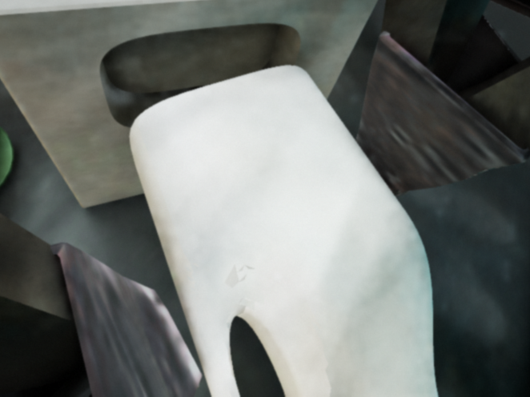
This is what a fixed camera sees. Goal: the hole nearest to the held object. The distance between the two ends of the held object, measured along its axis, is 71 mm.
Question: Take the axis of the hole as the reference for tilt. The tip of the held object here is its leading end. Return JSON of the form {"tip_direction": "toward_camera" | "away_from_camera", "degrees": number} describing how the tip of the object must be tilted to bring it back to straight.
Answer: {"tip_direction": "away_from_camera", "degrees": 5}
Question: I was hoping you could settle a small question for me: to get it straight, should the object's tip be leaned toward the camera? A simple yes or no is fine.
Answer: No
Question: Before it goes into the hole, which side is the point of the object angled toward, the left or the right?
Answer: It's angled toward the left.
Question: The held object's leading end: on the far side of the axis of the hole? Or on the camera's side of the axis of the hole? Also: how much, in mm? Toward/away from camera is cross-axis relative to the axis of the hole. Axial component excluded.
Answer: 5.3 mm to the far side
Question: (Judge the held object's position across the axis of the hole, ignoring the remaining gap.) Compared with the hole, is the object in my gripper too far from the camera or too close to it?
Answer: It's too far from the camera.
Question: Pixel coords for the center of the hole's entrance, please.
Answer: [207, 80]
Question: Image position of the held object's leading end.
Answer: [220, 114]
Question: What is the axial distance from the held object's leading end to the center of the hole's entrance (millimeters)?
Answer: 6.3
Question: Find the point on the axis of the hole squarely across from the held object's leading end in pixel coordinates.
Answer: [214, 102]
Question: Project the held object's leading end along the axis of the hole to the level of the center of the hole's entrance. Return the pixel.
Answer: [213, 93]
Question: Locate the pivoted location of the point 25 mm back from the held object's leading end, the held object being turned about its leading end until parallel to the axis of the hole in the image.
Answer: [255, 219]
